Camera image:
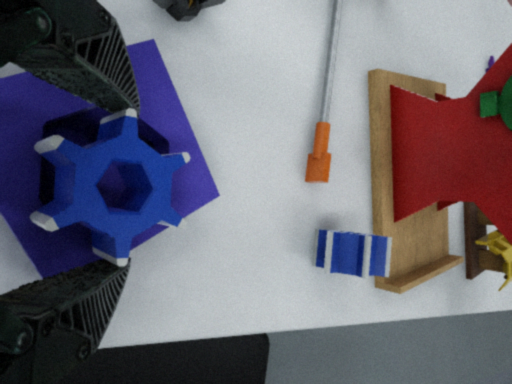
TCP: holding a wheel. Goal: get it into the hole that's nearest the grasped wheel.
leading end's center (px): (101, 185)
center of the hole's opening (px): (111, 168)
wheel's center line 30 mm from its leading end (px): (121, 186)
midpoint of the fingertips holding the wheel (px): (135, 187)
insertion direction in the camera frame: [-0.63, -0.02, 0.78]
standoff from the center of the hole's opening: 2 mm
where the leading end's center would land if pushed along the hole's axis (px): (100, 185)
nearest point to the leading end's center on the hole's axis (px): (112, 168)

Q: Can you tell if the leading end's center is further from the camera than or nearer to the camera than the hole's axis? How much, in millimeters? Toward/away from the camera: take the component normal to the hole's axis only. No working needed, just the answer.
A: nearer, 6 mm

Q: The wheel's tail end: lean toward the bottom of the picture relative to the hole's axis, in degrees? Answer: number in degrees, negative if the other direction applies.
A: 0.6

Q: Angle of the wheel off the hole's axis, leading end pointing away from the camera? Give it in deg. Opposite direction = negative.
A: -1.4

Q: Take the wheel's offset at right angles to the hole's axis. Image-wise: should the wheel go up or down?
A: Up
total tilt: 1.5°
